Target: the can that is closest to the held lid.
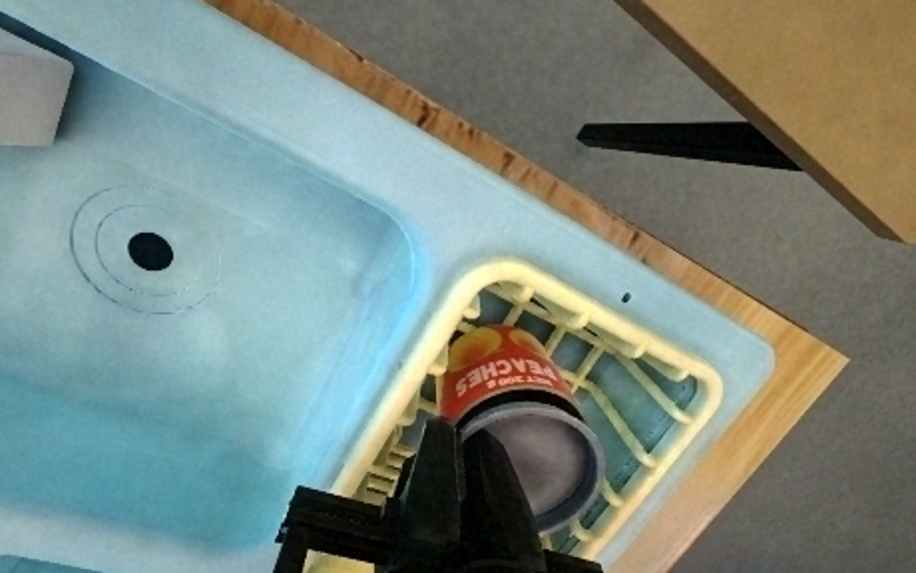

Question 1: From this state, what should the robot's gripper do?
Tilt the held lid's rear end 3.7° right, pivoting on its leading end. Move the held lid 0.9 mm right and 2.9 mm closer to the camera. Then guide it straight in.
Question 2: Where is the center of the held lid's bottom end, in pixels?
(518, 462)
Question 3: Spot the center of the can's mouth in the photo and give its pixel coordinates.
(517, 451)
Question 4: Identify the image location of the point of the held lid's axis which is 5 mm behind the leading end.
(521, 472)
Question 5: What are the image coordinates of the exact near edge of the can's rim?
(499, 393)
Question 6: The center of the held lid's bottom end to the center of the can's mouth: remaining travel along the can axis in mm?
3.2 mm
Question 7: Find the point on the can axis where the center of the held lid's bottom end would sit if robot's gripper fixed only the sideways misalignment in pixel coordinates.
(519, 456)
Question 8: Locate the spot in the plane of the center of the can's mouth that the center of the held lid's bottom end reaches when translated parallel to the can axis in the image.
(517, 457)
